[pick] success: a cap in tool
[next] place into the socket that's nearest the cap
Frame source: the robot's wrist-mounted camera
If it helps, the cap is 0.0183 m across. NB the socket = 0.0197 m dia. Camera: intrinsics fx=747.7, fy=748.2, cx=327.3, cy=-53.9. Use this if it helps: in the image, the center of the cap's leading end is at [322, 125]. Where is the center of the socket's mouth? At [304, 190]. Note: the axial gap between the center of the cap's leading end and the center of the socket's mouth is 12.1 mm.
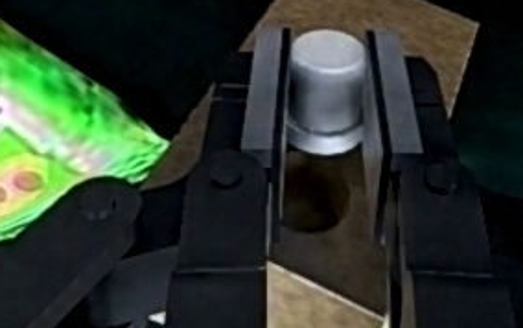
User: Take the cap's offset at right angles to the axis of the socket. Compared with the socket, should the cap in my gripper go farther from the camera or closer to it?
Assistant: It should go closer to the camera.
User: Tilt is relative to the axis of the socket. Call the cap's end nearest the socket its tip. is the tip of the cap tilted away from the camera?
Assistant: no
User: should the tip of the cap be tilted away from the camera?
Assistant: yes
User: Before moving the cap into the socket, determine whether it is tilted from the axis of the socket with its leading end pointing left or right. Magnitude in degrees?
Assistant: 11 deg right
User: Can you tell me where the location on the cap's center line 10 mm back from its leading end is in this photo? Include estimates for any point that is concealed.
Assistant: [325, 86]
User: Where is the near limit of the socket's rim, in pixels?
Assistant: [291, 230]
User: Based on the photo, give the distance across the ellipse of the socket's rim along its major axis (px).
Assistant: 95
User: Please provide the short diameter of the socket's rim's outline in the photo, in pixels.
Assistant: 79
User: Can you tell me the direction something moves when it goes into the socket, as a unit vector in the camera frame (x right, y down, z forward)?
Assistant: [-0.22, 0.78, 0.58]
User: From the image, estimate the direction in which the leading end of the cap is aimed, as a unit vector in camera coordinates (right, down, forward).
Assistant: [-0.07, 0.90, 0.44]
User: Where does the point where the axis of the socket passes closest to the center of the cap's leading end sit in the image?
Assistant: [316, 154]
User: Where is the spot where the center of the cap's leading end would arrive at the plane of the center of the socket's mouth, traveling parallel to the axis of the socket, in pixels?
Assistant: [310, 161]
